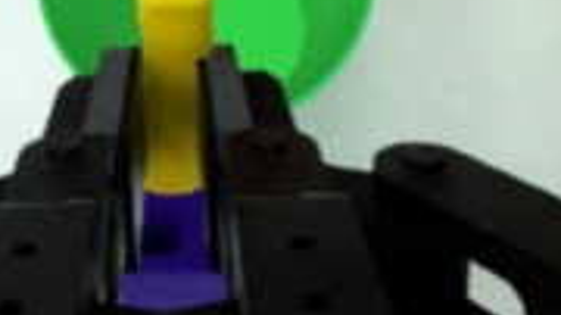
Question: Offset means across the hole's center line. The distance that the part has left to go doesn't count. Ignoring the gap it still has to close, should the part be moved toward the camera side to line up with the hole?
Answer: No
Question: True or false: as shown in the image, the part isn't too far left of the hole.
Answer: True
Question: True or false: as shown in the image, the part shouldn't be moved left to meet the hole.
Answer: False
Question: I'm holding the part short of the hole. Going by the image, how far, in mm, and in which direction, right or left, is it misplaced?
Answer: 4.0 mm, right
